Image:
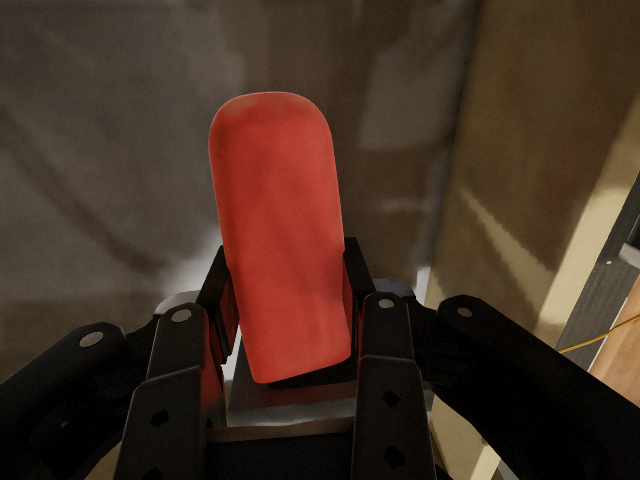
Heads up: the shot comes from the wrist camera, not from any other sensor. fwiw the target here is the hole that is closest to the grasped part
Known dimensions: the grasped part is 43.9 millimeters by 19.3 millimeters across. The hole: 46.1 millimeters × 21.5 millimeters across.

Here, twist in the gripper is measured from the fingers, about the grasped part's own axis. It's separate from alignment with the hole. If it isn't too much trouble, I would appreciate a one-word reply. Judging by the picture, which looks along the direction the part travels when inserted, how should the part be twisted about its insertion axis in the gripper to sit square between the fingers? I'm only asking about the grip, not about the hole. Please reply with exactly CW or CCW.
CW
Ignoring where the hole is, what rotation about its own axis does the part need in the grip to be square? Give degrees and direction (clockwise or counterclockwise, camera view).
12° clockwise
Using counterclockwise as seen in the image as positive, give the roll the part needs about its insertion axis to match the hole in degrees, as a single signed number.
-11
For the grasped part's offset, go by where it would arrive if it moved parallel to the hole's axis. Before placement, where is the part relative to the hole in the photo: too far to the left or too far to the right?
It's too far to the left.
